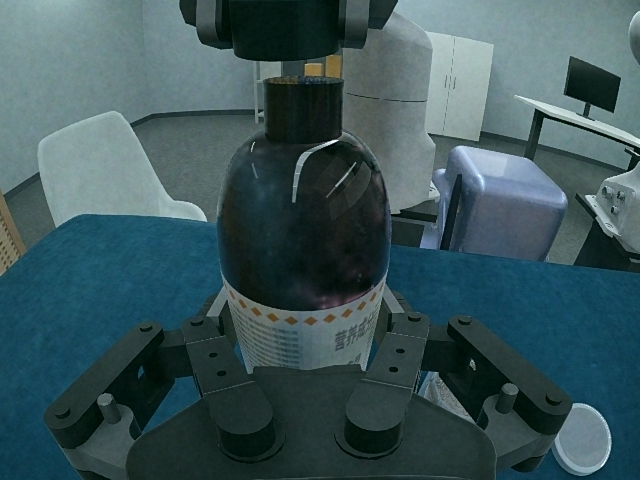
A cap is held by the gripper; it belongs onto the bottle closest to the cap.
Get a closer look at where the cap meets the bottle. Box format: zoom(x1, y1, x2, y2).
zoom(180, 0, 400, 220)
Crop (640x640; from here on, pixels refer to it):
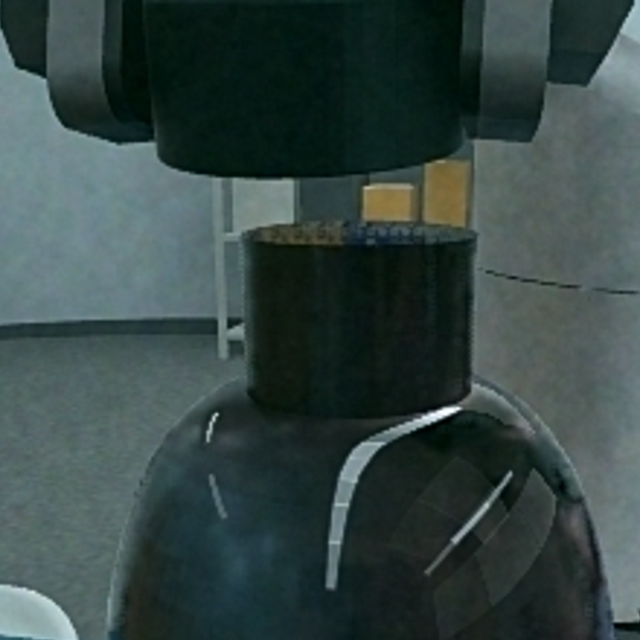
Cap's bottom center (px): (310, 139)
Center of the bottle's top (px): (359, 229)
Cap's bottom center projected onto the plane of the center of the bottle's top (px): (311, 238)
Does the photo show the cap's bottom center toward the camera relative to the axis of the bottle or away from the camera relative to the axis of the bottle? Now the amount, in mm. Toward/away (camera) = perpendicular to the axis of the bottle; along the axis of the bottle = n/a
Can't tell exactly from this view: somewhere between 18 mm toward and 5 mm toward. A closer look or another angle would help.
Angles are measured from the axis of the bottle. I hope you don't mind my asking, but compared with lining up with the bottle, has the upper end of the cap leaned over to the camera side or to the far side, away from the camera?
Camera side
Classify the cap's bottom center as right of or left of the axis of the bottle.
Left
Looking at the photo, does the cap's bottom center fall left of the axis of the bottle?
Yes
